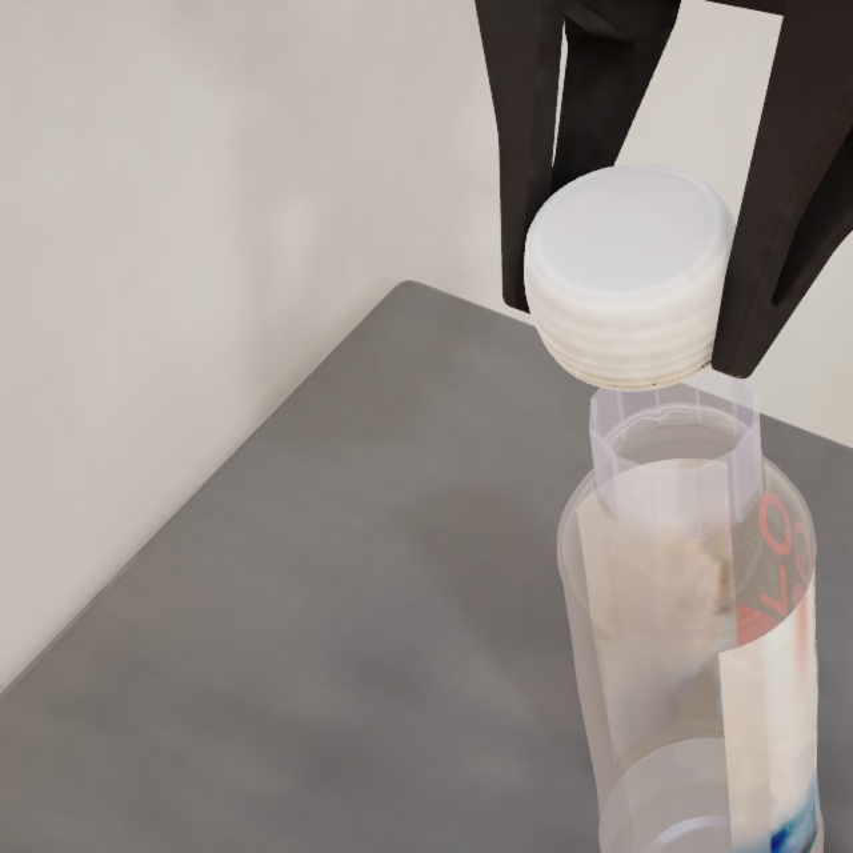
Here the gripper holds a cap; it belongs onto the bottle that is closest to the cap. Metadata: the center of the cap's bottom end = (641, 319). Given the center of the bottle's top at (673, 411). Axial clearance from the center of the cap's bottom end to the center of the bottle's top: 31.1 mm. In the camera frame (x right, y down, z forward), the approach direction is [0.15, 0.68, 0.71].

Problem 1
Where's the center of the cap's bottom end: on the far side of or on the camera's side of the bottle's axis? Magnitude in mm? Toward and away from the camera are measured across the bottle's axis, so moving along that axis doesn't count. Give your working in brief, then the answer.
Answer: Leading end at (641, 319), bottle at (673, 411)
Gap along the axis ≈ 31.1 mm
Pushed straight on, it lands at (651, 428)
Its miss has a component of 14.8 px towards the camera
Scale that way ≈ 3.49 px/mm
Offset = 14.8 / 3.49 = 4.2 mm
Final answer: 4.2 mm to the camera's side
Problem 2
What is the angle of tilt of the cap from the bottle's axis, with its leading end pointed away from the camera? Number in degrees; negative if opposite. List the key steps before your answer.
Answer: If it were straight, the cap would be seen about 47° from end-on
It's seen about 44° from end-on
Its upper end leans 47 - 44 = 3° towards the camera, so its leading end points away from the camera
Final answer: 3
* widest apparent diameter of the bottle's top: 171 px
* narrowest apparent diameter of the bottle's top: 122 px
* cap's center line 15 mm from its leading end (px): (633, 265)
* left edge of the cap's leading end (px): (544, 331)
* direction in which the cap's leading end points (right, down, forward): [0.18, 0.65, 0.74]
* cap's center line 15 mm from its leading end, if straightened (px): (635, 262)
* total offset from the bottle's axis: 6.5 mm
